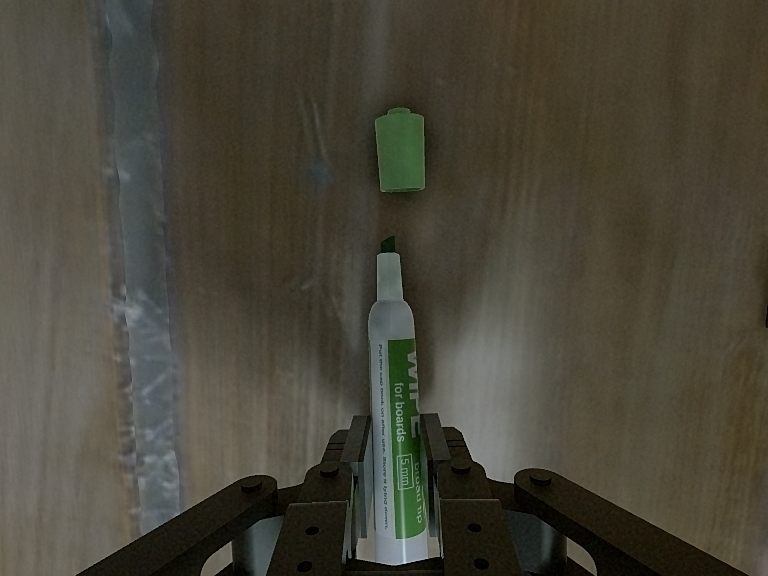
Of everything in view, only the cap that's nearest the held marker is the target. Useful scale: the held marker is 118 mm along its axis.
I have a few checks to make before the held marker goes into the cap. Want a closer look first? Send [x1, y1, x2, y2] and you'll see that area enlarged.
[310, 170, 470, 330]
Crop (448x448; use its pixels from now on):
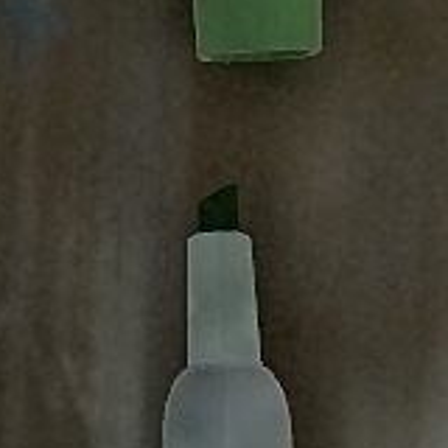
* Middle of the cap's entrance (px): [259, 55]
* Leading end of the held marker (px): [223, 183]
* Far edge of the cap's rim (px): [258, 60]
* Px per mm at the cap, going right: 7.9
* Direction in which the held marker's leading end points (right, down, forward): [-0.04, -1.00, 0.06]
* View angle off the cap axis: 85.2 degrees
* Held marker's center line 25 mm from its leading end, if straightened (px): [234, 377]
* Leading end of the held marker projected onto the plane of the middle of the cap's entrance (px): [216, 56]
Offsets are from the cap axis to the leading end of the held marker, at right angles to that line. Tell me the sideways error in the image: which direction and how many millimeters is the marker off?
Left, 5 mm
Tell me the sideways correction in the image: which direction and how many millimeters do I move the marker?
Right, 5 mm
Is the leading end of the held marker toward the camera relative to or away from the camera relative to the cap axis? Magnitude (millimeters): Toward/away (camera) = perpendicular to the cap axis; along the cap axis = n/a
Can't tell exactly from this view: probably between 14 mm toward and 3 mm away. I'd look again from closer, or from another side.
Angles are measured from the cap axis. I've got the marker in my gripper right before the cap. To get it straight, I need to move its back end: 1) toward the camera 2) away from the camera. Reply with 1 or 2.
2
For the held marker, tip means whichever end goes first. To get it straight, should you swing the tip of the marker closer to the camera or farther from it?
closer
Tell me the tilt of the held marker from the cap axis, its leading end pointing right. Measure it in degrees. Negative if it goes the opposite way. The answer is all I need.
0.4
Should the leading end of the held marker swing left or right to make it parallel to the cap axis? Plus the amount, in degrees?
Left, 0.4 degrees
